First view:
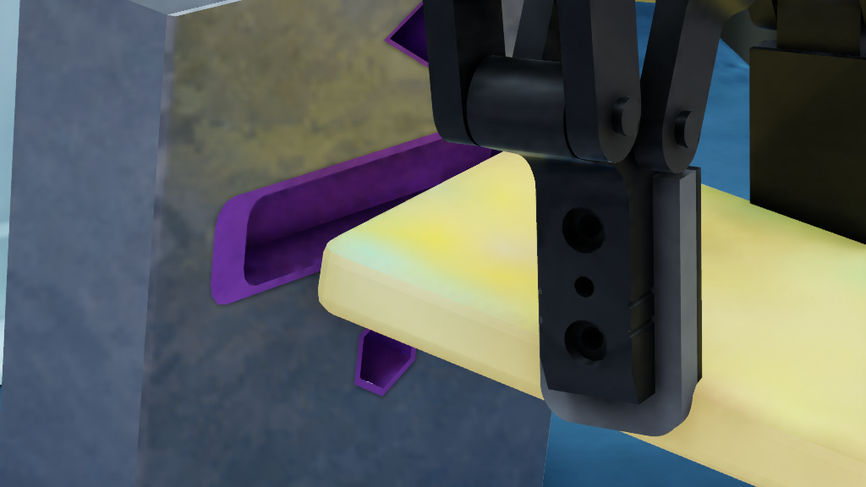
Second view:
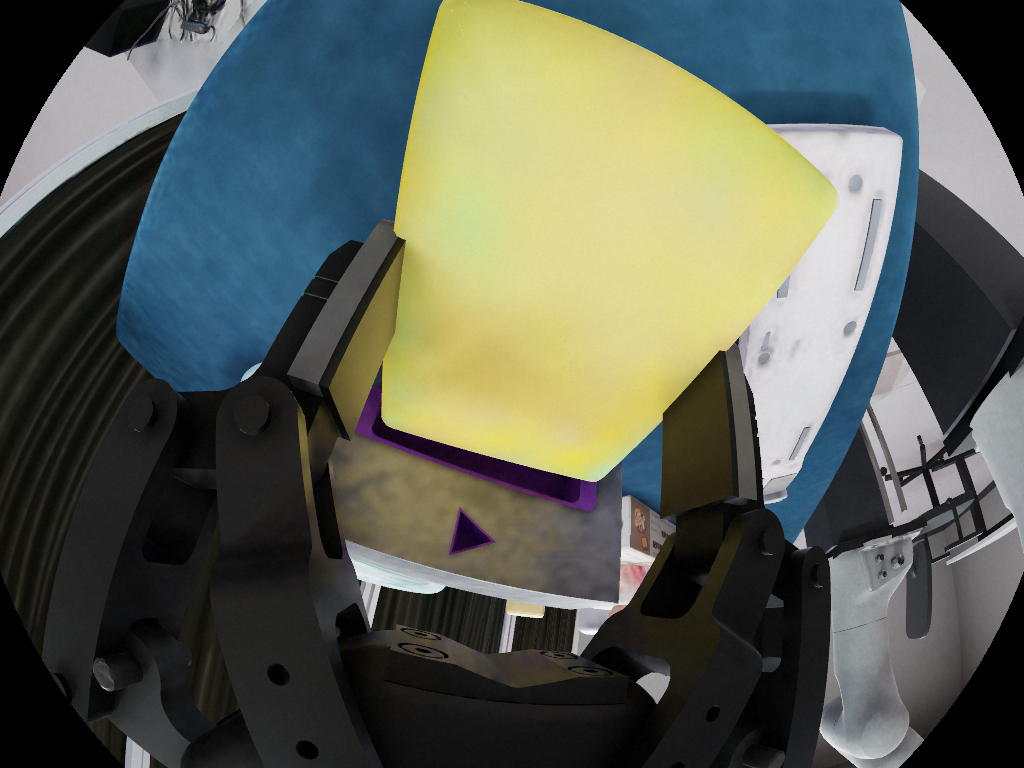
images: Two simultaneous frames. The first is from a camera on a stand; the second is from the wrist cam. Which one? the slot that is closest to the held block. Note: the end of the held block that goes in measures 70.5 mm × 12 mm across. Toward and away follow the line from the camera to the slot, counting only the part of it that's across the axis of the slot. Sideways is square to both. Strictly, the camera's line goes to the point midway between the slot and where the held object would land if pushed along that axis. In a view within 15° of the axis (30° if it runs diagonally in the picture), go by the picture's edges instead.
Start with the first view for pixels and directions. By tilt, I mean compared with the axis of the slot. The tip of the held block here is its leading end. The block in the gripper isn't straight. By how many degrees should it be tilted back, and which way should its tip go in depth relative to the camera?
9.4°, tip away from the camera

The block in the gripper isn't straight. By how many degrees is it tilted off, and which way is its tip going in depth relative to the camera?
9.4°, tip toward the camera

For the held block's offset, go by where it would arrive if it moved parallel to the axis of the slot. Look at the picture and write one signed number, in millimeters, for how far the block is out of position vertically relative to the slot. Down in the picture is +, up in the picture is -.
+0.9 mm

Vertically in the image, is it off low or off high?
Low
